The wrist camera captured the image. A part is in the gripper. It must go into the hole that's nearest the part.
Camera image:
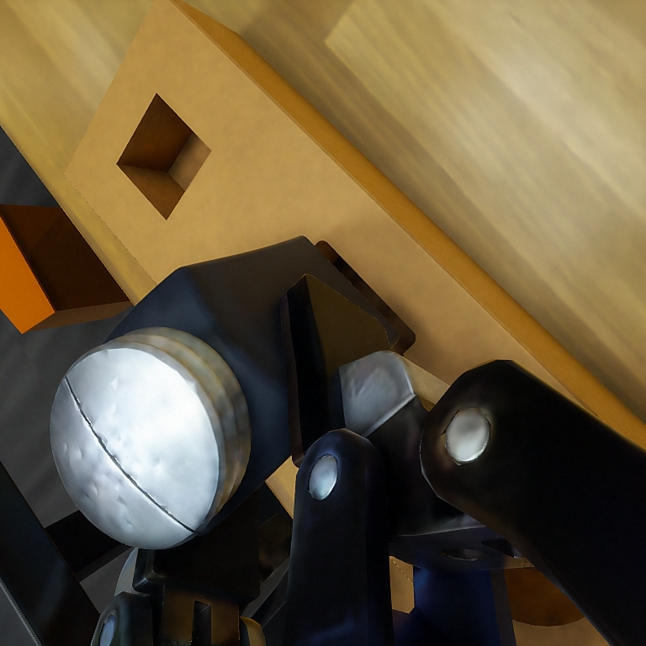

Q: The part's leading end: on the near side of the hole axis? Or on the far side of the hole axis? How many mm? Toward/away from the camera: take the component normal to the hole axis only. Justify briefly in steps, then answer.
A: Leading end at (306, 330), hole at (324, 334)
Gap along the axis ≈ 6.9 mm
Pushed straight in, it lands at (318, 326)
Its miss has a component of 2.5 px to the far side
Scale that way ≈ 3.36 px/mm
Offset = 2.5 / 3.36 = 0.7 mm
Answer: 0.7 mm to the far side
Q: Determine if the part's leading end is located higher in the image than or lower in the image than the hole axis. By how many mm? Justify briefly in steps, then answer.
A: Leading end at (306, 330), hole at (324, 334)
Gap along the axis ≈ 6.9 mm
Pushed straight in, it lands at (318, 326)
Its miss has a component of 9.8 px toward the top of the picture
Scale that way ≈ 3.79 px/mm
Offset = 9.8 / 3.79 = 2.6 mm
Answer: 2.6 mm higher
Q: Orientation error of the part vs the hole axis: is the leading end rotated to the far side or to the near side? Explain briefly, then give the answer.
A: If it were straight, the part would be seen about 29° from end-on
It's seen about 27° from end-on
Its tail end leans 29 - 27 = 2° to the near side, so its leading end points to the far side
Answer: Far side
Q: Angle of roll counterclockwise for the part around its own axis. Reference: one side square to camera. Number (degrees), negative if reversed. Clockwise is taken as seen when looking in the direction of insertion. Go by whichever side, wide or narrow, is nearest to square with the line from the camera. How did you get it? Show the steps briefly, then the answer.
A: Across its leading end, its midline runs from (259, 281) to (355, 381)
Square to the camera, that would run from (267, 272) to (345, 388)
So it's rolled about 11° counterclockwise
Answer: 11
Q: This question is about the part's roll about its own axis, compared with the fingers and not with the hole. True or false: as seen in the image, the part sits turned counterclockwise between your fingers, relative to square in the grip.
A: True
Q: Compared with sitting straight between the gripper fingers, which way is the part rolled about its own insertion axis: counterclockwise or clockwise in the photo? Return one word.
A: counterclockwise
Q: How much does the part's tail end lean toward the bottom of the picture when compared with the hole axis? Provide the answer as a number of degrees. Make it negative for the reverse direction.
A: 7
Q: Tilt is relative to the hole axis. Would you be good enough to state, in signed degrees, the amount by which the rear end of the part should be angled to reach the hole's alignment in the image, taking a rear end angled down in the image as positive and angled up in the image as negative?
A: -7°
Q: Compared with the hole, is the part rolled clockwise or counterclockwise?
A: Clockwise
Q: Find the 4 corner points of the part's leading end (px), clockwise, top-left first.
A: (301, 230), (404, 335), (311, 422), (220, 326)
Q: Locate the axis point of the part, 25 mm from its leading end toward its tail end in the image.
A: (262, 360)
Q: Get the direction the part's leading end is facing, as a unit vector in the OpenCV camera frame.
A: [0.35, -0.24, 0.91]
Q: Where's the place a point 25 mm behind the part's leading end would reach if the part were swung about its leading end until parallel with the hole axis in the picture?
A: (252, 349)
